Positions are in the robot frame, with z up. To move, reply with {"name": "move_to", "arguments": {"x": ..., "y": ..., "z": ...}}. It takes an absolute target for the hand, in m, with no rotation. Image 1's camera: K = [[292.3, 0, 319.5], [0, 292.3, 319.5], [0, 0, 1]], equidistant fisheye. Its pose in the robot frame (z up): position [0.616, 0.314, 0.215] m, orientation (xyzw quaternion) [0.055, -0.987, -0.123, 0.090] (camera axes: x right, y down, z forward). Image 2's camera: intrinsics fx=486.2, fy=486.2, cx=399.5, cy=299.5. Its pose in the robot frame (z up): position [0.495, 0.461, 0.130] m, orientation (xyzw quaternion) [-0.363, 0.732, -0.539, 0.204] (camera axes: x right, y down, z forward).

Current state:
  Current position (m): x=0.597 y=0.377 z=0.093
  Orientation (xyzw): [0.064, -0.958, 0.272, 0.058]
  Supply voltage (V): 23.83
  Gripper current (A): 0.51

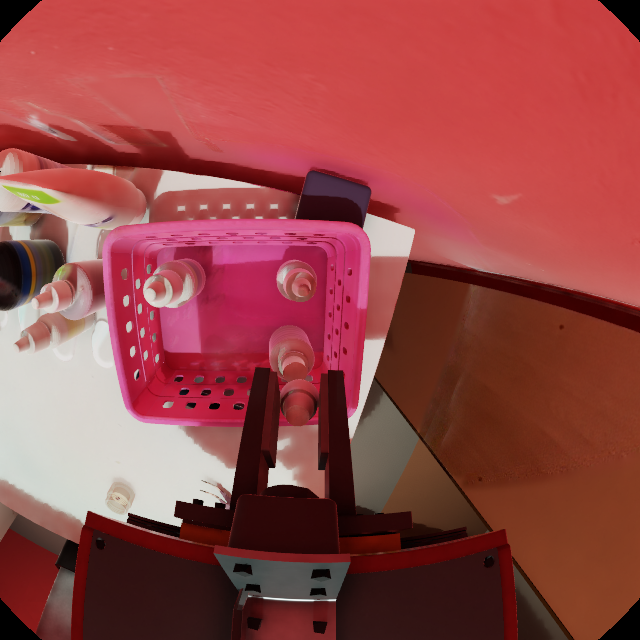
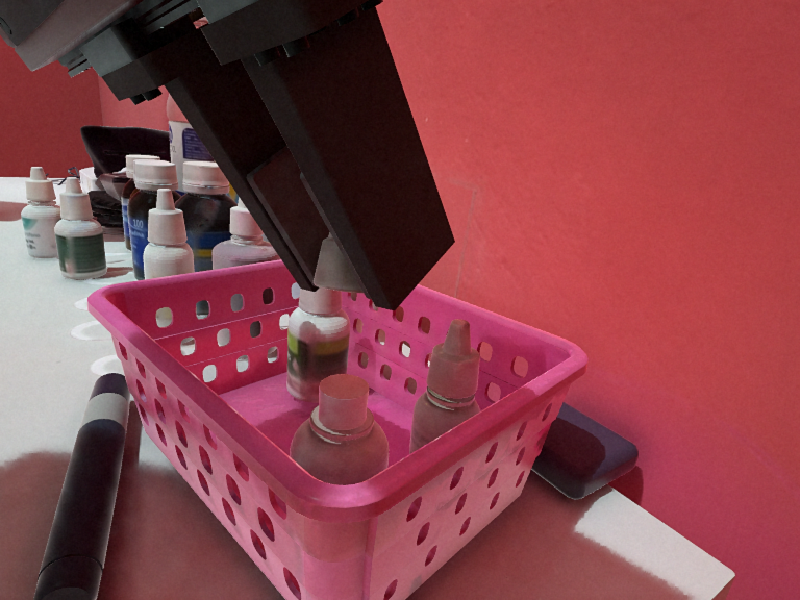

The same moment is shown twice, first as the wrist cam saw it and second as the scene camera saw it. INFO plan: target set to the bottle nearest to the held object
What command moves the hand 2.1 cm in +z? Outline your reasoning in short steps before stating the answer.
Now at x=0.597 y=0.377 z=0.093
Move by x=0.000 y=0.000 z=0.021
x: 0.597 + 0.000 = 0.597
y: 0.377 + 0.000 = 0.377
z: 0.093 + 0.021 = 0.114
=> {"name": "move_to", "arguments": {"x": 0.597, "y": 0.377, "z": 0.114}}
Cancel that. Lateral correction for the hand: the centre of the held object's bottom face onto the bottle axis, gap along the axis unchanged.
{"name": "move_to", "arguments": {"x": 0.597, "y": 0.377, "z": 0.093}}
